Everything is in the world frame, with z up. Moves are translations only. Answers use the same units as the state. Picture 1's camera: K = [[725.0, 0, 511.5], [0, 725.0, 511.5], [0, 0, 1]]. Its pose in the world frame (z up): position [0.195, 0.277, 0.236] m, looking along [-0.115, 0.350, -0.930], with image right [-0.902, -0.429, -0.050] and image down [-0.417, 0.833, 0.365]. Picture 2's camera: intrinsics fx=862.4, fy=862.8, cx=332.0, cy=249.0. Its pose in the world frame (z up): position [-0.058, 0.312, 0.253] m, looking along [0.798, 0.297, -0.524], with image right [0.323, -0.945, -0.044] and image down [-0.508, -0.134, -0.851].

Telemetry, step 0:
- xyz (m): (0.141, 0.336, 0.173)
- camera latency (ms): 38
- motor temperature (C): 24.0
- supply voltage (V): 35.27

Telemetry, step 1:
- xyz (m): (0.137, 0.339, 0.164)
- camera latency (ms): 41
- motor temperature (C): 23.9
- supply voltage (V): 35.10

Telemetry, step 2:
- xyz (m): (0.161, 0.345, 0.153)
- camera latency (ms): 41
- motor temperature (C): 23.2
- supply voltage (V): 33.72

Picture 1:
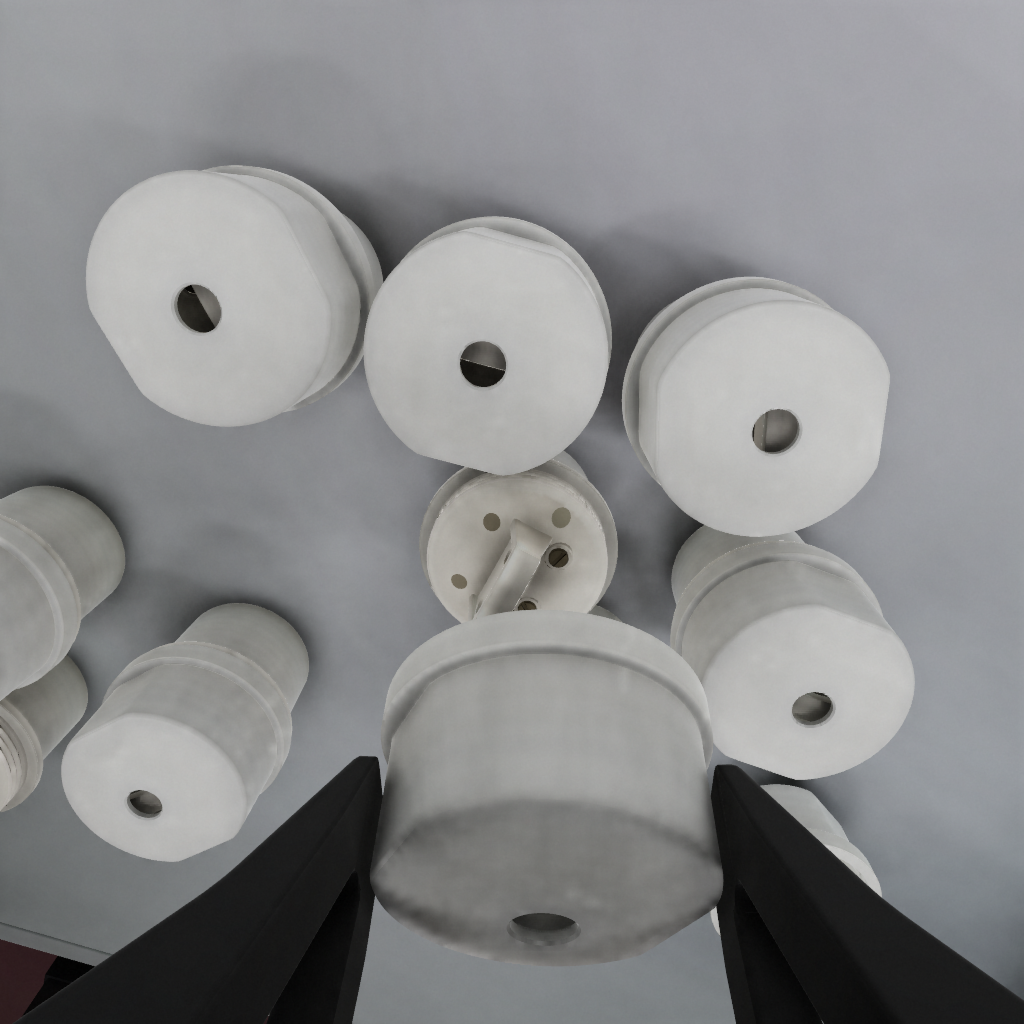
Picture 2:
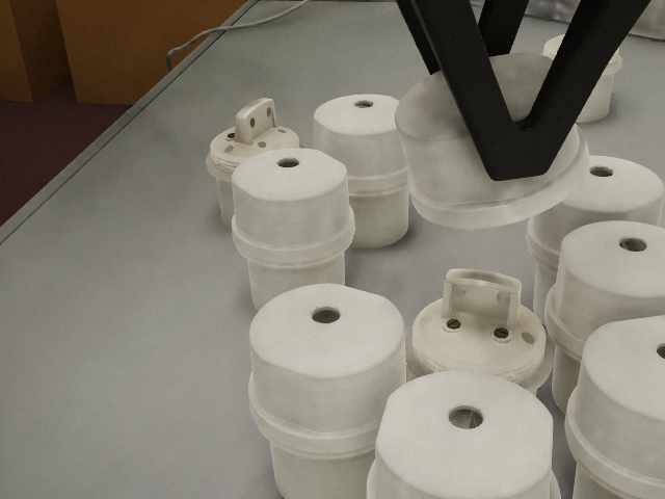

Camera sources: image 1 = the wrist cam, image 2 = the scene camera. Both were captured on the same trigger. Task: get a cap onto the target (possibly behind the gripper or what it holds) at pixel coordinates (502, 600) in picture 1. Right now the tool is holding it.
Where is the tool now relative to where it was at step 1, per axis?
(0.024, 0.006, -0.011)
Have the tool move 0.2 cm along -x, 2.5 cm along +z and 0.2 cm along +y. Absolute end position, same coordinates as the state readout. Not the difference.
(0.159, 0.347, 0.178)
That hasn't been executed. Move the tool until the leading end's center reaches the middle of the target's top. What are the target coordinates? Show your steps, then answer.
Now at (0.161, 0.345, 0.153)
Move by (0.008, 0.004, -0.039)
x: 0.161 + 0.008 = 0.169
y: 0.345 + 0.004 = 0.349
z: 0.153 - 0.039 = 0.114
=> (0.169, 0.349, 0.114)
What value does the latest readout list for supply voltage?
33.72 V
